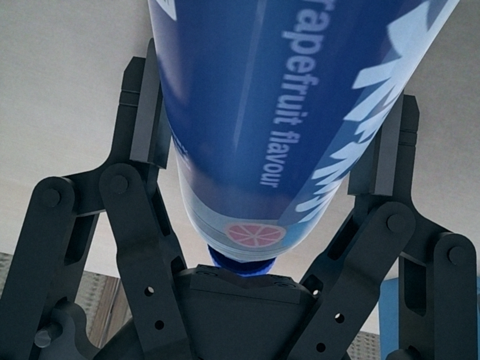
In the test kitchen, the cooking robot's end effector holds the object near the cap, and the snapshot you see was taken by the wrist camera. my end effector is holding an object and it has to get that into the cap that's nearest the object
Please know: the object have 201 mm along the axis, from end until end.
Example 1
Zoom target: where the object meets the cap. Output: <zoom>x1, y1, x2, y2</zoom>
<zoom>160, 80, 400, 320</zoom>
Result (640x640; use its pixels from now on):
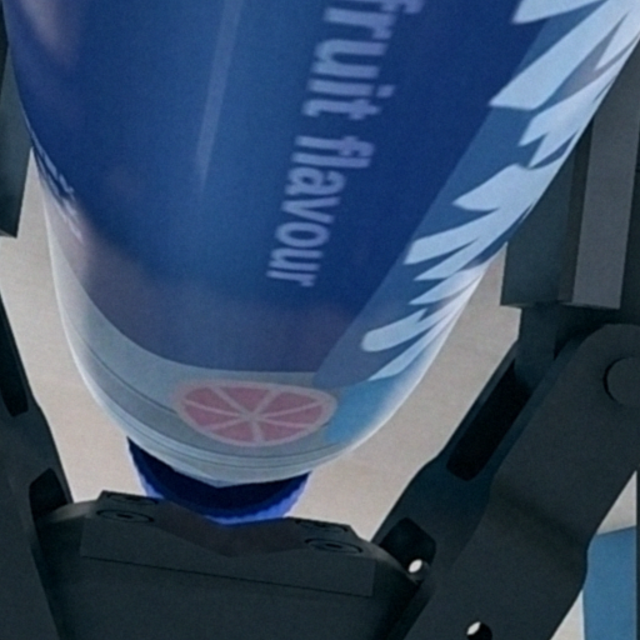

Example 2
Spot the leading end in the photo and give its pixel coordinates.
x=226, y=404

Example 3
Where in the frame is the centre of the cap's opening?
x=224, y=422

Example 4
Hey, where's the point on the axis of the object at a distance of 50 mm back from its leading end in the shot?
x=248, y=293

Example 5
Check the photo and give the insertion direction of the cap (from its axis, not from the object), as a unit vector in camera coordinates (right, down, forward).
[-0.01, 0.50, 0.86]

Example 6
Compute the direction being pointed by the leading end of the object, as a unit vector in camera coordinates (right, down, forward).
[-0.06, 0.48, 0.88]

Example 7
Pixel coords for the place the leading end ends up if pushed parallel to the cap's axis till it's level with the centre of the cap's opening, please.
x=226, y=409

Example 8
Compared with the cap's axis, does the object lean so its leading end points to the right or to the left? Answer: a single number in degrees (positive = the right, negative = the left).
-3.2

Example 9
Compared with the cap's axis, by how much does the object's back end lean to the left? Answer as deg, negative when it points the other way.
-3.2

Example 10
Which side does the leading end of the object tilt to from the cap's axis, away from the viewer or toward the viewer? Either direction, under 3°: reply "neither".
neither

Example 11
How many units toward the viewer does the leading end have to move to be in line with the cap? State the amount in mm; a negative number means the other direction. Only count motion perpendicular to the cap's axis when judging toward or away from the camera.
3

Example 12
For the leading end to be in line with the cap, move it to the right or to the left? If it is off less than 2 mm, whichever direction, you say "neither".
neither

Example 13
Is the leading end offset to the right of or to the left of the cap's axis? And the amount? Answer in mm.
0 mm

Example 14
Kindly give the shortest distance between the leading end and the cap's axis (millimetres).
3 mm
